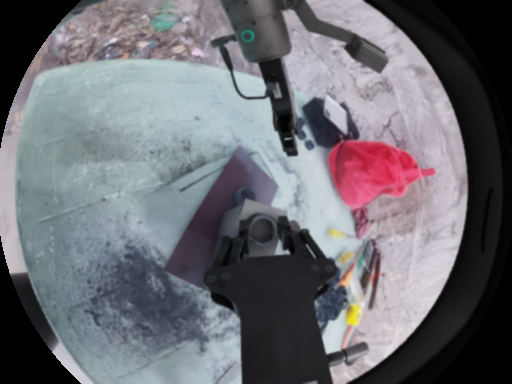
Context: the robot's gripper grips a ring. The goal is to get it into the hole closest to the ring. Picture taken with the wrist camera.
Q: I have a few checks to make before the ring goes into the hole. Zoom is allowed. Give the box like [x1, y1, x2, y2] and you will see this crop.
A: [220, 190, 320, 290]
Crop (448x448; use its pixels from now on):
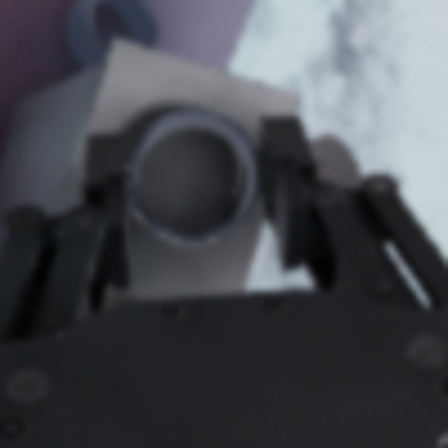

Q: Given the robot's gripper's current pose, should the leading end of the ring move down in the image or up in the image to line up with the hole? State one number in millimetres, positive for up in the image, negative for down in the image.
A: 3.9

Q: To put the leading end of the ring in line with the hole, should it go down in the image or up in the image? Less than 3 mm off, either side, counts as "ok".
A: up

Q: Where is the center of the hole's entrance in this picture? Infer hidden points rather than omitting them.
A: (173, 166)

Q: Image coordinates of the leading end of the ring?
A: (192, 182)

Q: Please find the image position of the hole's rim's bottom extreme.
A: (173, 234)

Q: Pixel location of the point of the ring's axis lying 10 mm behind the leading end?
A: (194, 176)

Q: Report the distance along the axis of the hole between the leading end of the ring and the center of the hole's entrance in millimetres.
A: Can't tell exactly from nearly end-on: about 0 to 10 mm. A look from the side would help.

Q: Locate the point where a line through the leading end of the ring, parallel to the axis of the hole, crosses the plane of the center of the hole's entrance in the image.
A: (192, 182)
